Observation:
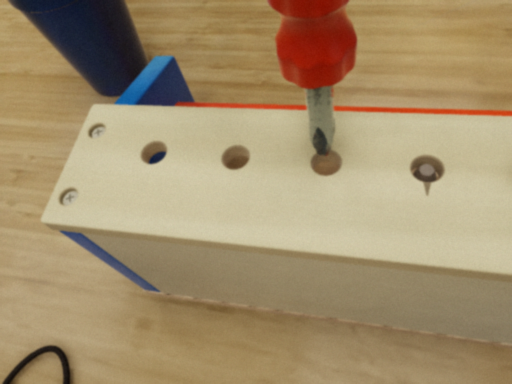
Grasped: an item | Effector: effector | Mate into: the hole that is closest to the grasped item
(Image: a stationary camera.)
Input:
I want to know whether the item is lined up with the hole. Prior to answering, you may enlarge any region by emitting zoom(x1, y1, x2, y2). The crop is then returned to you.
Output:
zoom(260, 100, 360, 200)
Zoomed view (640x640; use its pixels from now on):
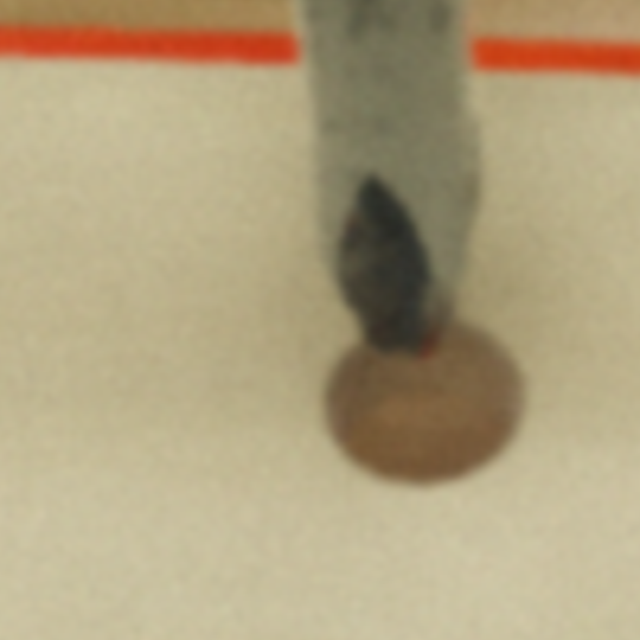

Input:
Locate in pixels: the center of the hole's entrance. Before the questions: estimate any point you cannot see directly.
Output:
(423, 400)

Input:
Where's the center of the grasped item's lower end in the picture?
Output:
(407, 334)

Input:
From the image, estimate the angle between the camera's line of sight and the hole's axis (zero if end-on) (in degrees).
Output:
33°

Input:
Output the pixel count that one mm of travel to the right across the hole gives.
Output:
15.3

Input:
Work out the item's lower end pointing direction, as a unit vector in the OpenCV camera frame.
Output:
[0.18, 0.49, 0.85]

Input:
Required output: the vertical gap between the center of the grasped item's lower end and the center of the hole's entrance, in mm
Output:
1.1 mm

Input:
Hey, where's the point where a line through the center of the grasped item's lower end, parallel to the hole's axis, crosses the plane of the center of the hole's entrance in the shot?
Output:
(408, 342)

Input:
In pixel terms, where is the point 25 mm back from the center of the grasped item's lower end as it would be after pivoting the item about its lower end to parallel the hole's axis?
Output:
(390, 97)

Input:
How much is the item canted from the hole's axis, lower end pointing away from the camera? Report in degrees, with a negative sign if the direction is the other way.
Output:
-1

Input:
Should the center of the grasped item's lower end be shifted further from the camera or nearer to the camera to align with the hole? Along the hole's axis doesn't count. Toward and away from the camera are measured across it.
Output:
Nearer

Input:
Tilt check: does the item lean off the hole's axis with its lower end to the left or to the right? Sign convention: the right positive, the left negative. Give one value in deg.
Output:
0
